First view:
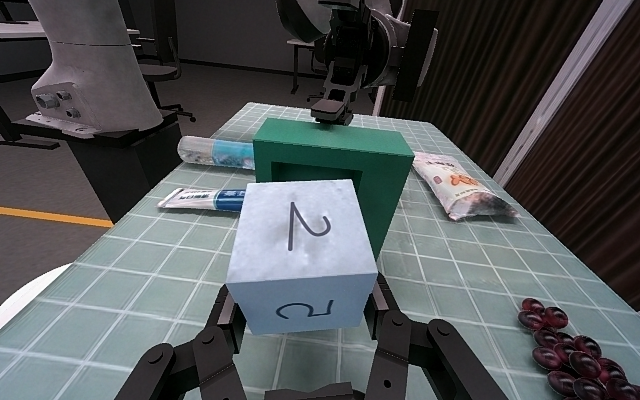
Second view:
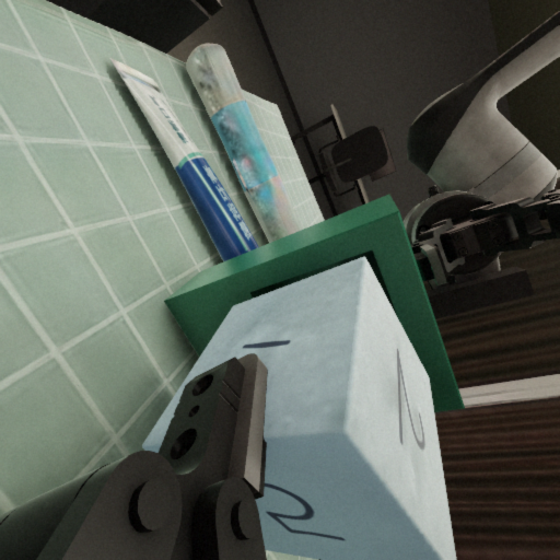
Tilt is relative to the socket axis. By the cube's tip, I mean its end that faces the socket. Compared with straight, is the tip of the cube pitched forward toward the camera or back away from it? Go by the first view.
The tip is pitched forward toward the camera.
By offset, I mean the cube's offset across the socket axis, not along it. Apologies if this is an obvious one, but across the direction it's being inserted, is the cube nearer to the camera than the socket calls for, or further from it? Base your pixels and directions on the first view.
nearer
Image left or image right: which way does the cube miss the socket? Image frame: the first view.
Image left
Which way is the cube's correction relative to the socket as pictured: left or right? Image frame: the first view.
Right
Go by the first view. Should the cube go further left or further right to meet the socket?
right
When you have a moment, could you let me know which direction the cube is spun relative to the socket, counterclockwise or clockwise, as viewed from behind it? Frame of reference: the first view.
Counterclockwise
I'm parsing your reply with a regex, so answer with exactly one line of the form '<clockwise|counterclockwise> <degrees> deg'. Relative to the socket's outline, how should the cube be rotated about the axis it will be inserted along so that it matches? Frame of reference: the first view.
clockwise 4.7 deg
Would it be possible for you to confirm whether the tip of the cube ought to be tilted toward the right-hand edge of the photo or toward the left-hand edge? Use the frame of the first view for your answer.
It ought to be tilted toward the right-hand edge.
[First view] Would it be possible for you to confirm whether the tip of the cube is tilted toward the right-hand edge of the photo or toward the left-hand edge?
It is tilted toward the left-hand edge.
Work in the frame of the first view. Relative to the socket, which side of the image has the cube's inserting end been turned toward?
Left
